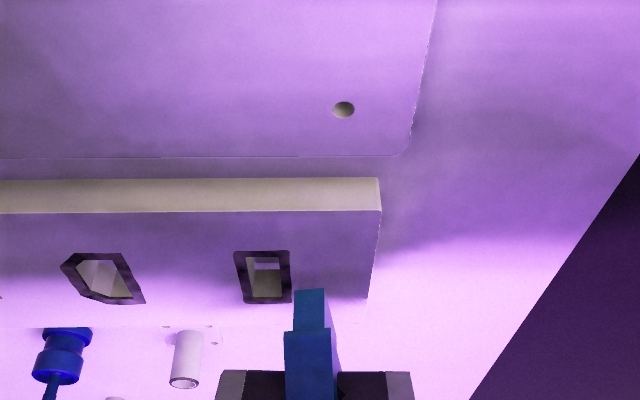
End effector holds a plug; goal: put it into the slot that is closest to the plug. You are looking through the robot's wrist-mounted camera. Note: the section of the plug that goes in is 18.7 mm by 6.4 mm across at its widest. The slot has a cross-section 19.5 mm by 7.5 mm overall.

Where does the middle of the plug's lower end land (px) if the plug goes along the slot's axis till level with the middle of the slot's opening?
(315, 279)
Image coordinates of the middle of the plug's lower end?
(316, 314)
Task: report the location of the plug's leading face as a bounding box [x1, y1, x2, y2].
[294, 287, 336, 338]
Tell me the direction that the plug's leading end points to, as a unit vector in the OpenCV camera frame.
[0.00, -0.69, 0.73]
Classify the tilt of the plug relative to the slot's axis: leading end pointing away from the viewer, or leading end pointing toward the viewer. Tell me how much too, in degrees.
Away, 8°
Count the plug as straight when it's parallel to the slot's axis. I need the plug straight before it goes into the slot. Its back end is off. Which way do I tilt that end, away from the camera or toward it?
Away from the camera.
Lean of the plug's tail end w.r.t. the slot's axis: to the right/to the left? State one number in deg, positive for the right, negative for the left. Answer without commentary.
-2
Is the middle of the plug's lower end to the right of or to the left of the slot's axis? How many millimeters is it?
Right, 11.8 mm
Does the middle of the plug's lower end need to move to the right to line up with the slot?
No
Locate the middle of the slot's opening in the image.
(264, 279)
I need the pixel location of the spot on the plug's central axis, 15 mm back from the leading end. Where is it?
(315, 377)
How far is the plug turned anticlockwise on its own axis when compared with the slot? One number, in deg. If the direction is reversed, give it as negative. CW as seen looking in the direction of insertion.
10
